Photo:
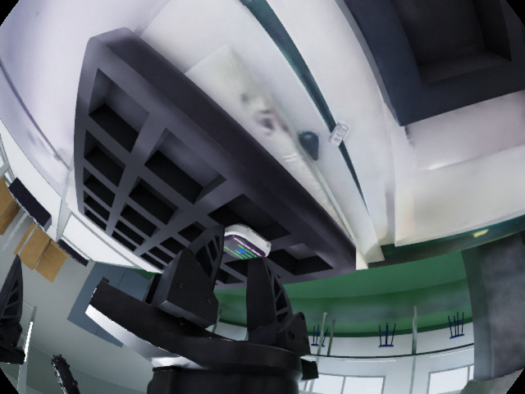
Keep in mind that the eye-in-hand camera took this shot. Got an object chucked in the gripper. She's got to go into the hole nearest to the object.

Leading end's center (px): (242, 236)
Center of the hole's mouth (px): (247, 224)
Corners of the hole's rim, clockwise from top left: (206, 214), (243, 192), (292, 234), (251, 246)
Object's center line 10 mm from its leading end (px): (238, 247)
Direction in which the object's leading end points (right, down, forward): [0.31, -0.75, 0.58]
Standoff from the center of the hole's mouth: 14.8 mm
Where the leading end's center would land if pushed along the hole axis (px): (248, 222)
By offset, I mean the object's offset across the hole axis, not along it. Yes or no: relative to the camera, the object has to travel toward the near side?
No
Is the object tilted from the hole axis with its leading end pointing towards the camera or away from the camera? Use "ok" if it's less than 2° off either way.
Towards
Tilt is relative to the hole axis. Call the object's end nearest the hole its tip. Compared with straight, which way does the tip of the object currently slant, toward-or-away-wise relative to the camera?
Toward the camera
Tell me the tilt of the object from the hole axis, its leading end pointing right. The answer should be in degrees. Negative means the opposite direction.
+2.5
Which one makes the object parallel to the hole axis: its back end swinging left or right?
Right
